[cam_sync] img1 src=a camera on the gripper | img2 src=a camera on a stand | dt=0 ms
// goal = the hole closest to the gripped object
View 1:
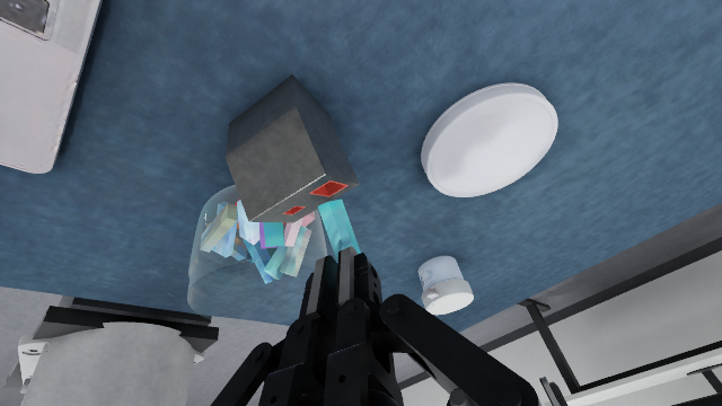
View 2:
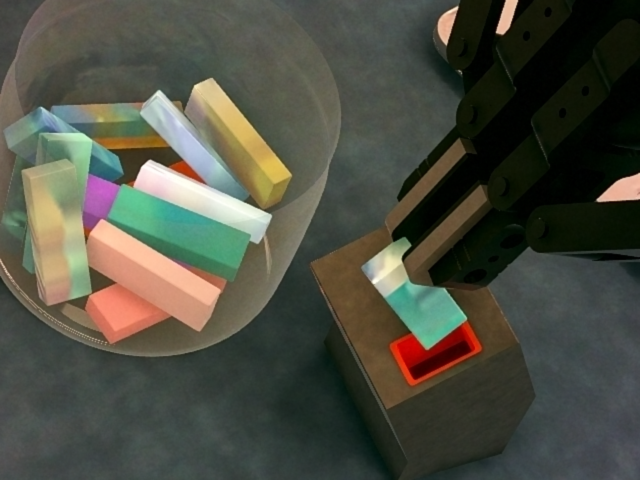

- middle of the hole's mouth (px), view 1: (329, 189)
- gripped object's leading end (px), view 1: (329, 202)
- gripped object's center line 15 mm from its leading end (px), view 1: (339, 228)
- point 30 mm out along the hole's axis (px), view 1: (351, 238)
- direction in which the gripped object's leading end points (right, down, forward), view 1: [-0.34, -0.94, 0.05]
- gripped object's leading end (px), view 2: (440, 326)
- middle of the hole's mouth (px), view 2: (435, 347)
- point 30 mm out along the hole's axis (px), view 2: (419, 304)
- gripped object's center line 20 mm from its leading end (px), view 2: (416, 295)
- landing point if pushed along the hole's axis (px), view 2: (444, 337)
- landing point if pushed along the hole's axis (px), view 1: (324, 189)
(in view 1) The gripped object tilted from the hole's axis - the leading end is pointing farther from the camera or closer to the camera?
closer
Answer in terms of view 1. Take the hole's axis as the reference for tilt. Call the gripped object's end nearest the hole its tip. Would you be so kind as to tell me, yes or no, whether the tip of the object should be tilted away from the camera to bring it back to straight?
Yes
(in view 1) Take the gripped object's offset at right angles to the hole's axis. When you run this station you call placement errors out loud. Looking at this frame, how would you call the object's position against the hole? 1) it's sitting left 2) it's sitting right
1
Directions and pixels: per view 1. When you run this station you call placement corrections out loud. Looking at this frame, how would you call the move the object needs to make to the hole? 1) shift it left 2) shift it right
2
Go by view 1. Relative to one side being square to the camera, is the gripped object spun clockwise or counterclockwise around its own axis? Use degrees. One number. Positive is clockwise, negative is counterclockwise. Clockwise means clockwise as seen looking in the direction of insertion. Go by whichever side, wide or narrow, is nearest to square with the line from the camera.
-33
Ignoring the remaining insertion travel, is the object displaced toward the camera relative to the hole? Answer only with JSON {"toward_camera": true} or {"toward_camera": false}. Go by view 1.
{"toward_camera": true}
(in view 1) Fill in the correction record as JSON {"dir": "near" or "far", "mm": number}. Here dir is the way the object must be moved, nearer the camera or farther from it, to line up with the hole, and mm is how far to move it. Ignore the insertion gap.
{"dir": "far", "mm": 2.8}
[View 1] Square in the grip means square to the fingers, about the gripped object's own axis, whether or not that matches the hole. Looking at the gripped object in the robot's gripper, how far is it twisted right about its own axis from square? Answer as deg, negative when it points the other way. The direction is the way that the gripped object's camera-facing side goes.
-14
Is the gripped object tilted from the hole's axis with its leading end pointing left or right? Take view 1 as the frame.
right
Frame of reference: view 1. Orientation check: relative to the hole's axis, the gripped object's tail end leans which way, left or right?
left
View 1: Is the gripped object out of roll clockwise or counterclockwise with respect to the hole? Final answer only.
counterclockwise
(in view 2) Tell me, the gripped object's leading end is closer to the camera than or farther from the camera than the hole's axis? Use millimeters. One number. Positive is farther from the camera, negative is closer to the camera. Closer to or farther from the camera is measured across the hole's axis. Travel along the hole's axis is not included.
1.9
